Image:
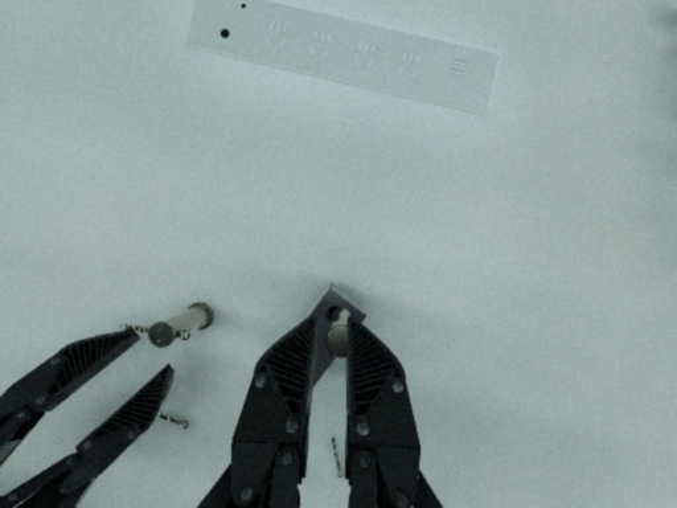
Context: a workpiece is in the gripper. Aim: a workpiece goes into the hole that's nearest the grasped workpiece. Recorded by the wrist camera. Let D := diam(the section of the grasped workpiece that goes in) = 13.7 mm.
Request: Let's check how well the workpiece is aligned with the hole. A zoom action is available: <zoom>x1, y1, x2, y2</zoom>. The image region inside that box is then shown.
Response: <zoom>290, 240, 430, 380</zoom>
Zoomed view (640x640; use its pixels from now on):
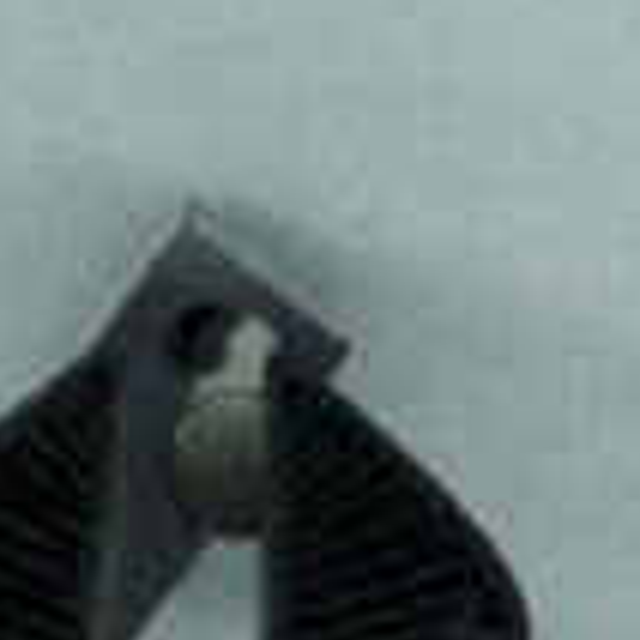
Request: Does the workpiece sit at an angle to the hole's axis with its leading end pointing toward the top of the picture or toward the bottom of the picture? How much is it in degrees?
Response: 0 degrees
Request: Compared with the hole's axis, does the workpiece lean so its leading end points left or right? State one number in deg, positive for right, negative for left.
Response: 0
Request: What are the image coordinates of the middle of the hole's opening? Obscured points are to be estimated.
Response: (209, 345)
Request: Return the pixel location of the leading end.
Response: (236, 350)
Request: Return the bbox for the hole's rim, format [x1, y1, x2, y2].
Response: [168, 304, 250, 386]
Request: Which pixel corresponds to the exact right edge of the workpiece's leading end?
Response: (278, 350)
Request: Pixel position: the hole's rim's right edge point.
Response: (250, 345)
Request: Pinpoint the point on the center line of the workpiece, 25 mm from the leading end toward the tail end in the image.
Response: (237, 387)
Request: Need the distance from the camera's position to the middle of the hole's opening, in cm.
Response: 24.6 cm
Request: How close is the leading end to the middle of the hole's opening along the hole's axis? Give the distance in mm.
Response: Can't tell exactly from nearly end-on: roughly 0 to 25 mm. A look from the side would settle it.
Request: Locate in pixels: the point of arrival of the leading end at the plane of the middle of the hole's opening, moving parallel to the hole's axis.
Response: (236, 332)
